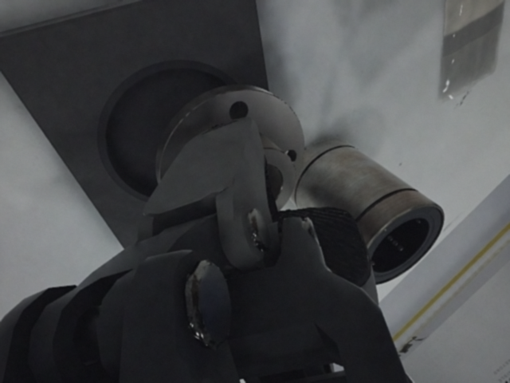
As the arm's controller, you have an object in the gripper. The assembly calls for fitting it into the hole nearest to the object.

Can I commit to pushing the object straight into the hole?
Not yet. Swing the object's rear end 3° left, pivoting on its leading end. Shift the object 13 mm left and 2 mm down in the image. Then guide it straight in.
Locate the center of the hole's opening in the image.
[184, 142]
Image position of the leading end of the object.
[232, 160]
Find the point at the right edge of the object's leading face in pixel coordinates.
[296, 145]
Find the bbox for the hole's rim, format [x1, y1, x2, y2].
[105, 68, 249, 201]
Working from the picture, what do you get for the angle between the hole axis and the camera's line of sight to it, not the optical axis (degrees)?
28
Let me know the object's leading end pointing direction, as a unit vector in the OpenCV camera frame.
[-0.43, -0.52, 0.74]
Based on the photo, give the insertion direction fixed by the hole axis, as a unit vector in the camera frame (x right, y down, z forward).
[-0.39, -0.54, 0.74]
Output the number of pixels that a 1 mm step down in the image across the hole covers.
2.1
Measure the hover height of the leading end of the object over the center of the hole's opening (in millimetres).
27
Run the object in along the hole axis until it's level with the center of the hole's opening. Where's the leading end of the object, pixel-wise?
[211, 132]
